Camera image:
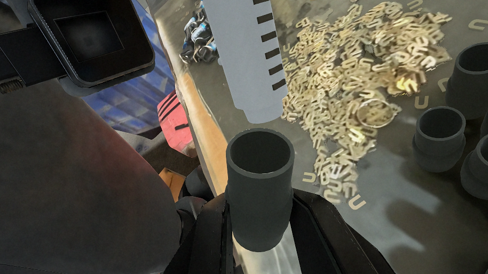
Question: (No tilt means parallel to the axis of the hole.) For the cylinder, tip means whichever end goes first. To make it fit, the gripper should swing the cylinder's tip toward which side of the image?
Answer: Left

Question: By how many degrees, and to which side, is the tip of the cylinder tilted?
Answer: 14.8° to the right

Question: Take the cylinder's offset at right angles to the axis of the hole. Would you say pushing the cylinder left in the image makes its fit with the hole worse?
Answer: No

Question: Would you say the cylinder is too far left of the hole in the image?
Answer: No

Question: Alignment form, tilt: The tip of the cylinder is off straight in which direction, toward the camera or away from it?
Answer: The tip is off straight by 15.7° toward the camera.

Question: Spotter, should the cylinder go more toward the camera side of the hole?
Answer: Yes
